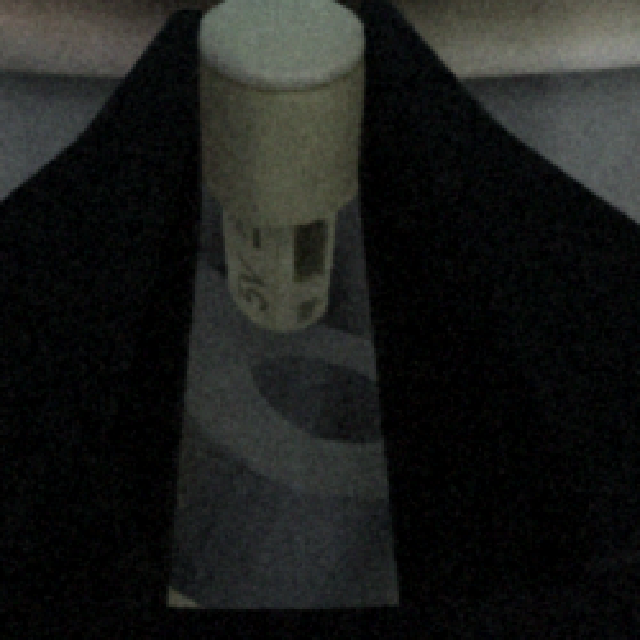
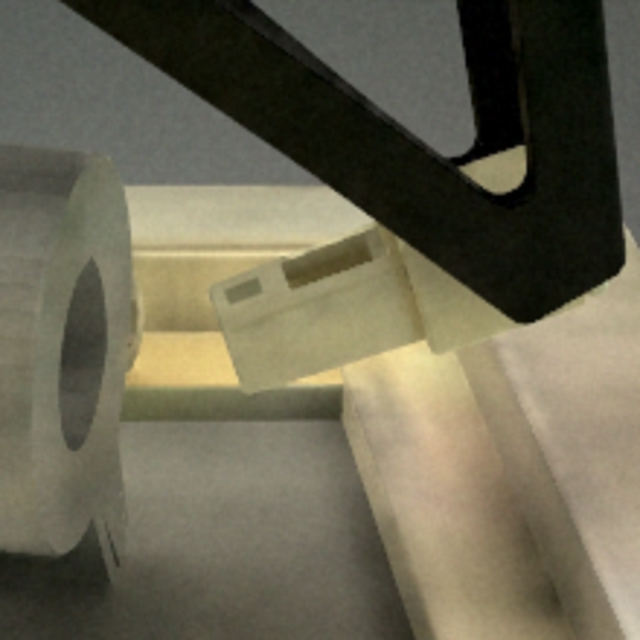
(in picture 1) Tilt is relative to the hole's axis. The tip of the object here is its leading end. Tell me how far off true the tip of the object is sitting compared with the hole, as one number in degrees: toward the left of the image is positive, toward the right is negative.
-12°
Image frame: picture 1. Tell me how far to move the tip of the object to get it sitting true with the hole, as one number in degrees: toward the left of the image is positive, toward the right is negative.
12°
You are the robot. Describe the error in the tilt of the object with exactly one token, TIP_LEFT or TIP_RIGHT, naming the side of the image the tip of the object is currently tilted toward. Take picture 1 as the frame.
TIP_RIGHT
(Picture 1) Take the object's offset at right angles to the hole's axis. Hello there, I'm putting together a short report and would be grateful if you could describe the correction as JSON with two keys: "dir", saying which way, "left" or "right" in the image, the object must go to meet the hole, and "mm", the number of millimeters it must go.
{"dir": "right", "mm": 11.8}
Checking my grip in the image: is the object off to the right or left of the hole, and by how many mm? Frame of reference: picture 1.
Left, 11.8 mm
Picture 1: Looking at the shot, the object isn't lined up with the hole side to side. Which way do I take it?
Right
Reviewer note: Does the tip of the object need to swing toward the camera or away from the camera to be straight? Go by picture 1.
The tip needs to swing 25° toward the camera.
